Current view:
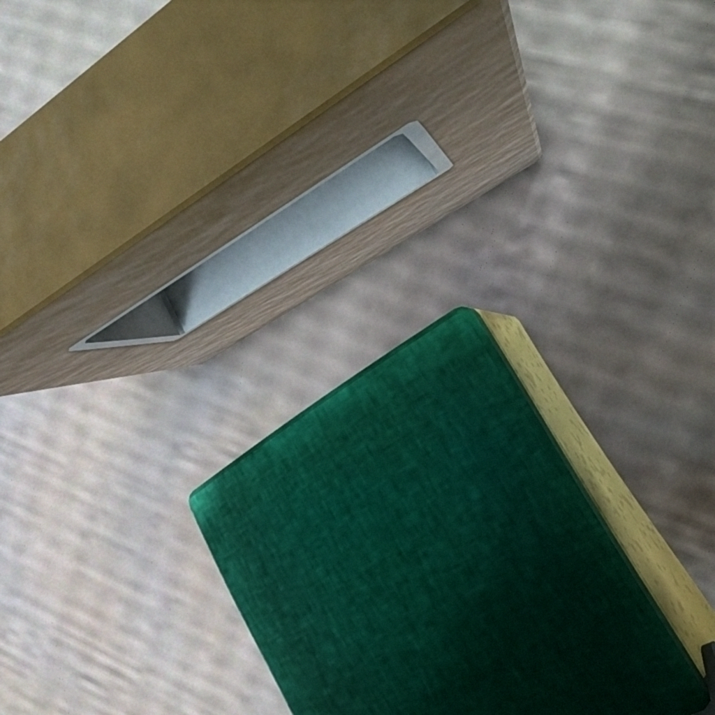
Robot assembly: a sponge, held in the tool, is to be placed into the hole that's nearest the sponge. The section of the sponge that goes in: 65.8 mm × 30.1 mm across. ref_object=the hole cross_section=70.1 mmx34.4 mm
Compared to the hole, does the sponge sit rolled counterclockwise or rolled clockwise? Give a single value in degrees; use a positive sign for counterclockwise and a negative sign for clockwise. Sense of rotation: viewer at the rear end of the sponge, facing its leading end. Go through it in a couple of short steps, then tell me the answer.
Across its leading end, its midline runs from [231, 483] to [487, 304]
Matched to the hole, that would run from [220, 485] to [493, 307]
So it's rolled about 7° counterclockwise
Answer: 7

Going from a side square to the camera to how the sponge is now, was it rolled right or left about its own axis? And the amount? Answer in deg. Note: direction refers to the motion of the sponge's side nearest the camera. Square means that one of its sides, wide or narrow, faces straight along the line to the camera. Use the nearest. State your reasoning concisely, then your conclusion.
Across its leading end, its midline runs from [231, 483] to [487, 304]
Square to the camera, that would run from [195, 486] to [496, 320]
So it's rolled about 27° left
Answer: 27 degrees left

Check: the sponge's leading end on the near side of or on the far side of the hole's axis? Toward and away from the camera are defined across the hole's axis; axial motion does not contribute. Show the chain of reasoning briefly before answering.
Leading end at [347, 402], hole at [269, 254]
Gap along the axis ≈ 32.8 mm
Pushed straight in, it lands at [268, 251]
Its miss has a component of 2.3 px to the near side
Scale that way ≈ 1.4 px/mm
Offset = 2.3 / 1.4 = 1.6 mm
Answer: near side

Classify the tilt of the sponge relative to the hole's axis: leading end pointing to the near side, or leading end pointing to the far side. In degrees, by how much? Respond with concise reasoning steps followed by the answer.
If it were straight, the sponge would be seen about 88° from end-on
It's seen about 78° from end-on
Its rear end leans 88 - 78 = 10° to the near side, so its leading end points to the far side
Answer: 10 degrees to the far side

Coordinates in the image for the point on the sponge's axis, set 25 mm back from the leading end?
[413, 522]

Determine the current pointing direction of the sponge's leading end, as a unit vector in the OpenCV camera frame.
[-0.47, -0.84, 0.26]

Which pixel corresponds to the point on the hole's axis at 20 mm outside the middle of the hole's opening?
[316, 344]

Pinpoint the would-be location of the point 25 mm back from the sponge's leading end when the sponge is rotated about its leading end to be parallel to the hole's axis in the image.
[409, 521]

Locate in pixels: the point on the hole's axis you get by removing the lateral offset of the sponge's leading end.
[347, 403]
